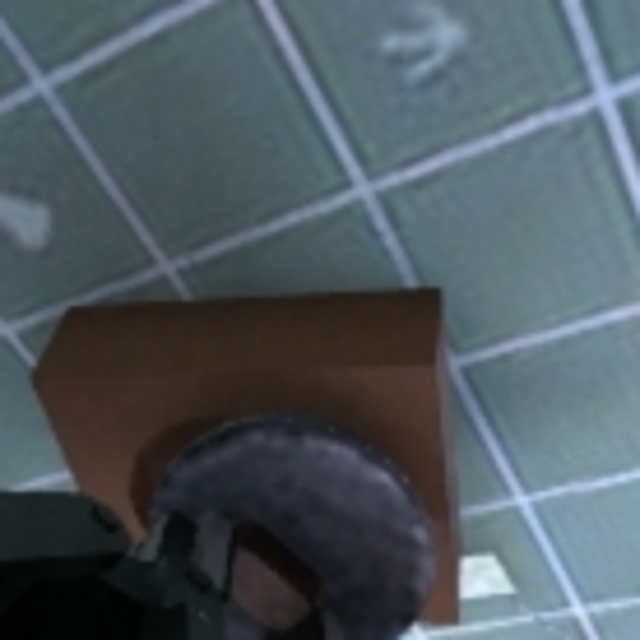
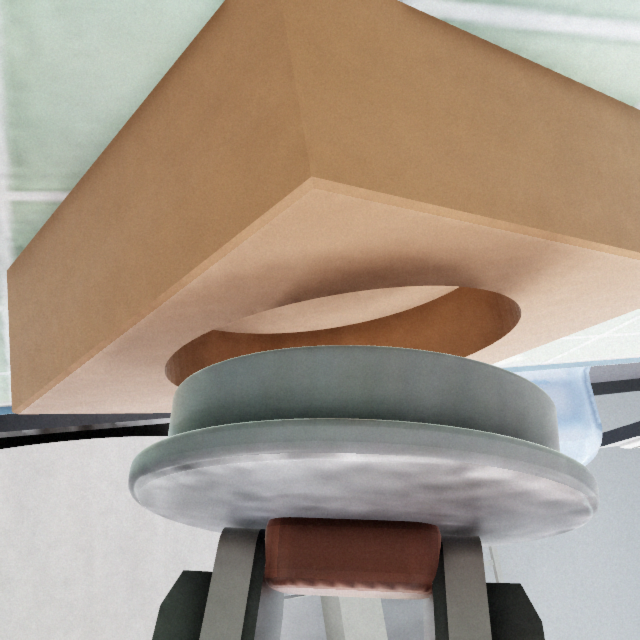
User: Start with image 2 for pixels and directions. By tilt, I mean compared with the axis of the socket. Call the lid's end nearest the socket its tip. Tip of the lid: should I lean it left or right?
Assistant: Left.
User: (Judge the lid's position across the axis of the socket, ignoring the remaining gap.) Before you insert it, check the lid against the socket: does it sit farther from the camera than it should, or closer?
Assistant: Closer
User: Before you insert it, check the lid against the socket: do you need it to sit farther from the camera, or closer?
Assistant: Farther
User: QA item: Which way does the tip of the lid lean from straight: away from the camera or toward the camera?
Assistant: The tip leans 8° away from the camera.
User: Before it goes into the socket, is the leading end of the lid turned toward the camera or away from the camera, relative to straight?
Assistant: away
